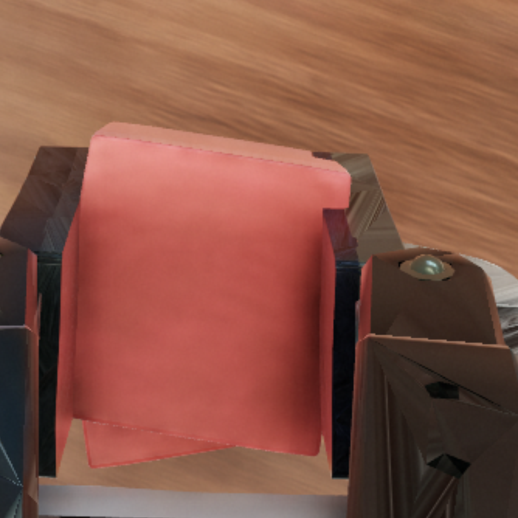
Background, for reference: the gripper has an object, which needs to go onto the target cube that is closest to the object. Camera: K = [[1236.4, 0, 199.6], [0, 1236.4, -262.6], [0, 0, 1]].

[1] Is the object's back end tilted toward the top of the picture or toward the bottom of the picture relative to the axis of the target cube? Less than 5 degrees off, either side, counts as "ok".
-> ok

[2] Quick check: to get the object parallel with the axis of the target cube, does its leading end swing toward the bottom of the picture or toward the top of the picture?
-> Down

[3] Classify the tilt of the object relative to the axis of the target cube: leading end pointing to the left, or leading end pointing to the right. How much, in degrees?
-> Left, 1 degree

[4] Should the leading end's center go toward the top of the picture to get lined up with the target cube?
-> No

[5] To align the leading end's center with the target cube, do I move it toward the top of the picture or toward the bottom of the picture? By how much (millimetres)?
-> Down, 9.5 mm

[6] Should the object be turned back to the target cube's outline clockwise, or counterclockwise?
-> counterclockwise
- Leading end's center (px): (202, 249)
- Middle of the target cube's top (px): (182, 327)
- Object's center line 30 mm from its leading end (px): (201, 296)
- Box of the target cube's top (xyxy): [57, 188, 314, 474]
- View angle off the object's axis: 9 degrees
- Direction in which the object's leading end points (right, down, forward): [0.01, 0.24, 0.97]
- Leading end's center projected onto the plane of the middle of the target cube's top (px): (202, 249)
